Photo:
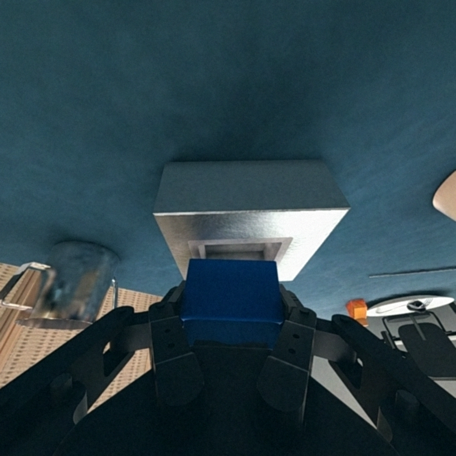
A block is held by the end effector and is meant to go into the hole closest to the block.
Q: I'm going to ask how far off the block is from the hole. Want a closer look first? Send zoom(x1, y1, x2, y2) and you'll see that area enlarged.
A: zoom(100, 220, 290, 410)
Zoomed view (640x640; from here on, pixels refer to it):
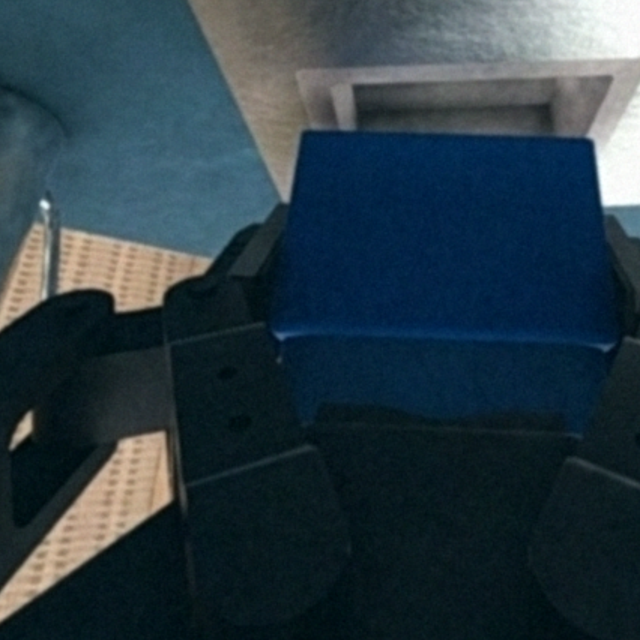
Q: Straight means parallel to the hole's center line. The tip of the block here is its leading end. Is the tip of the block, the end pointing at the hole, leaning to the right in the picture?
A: Yes
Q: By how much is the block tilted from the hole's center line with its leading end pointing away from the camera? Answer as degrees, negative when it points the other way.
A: 0
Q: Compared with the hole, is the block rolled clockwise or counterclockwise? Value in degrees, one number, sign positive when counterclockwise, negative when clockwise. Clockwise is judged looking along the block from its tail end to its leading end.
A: 1
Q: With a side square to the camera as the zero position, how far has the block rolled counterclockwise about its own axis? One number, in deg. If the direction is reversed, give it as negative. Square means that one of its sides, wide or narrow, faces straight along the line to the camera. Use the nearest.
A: 0
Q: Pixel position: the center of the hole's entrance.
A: (465, 143)
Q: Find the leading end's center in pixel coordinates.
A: (444, 188)
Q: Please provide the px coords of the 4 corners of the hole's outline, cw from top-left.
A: (329, 85), (616, 74), (563, 185), (354, 194)
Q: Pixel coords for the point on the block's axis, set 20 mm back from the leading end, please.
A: (443, 270)
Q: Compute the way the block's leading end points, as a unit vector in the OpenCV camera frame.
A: [0.03, -0.81, 0.58]
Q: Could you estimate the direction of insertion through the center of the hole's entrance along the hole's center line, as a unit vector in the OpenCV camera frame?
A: [-0.05, -0.80, 0.59]
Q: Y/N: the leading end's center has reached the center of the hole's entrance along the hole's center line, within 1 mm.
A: No
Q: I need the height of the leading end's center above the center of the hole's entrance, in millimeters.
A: 11.7
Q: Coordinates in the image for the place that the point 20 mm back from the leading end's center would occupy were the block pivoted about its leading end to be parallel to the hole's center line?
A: (450, 269)
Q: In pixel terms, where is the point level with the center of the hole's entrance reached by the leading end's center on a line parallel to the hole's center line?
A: (442, 146)
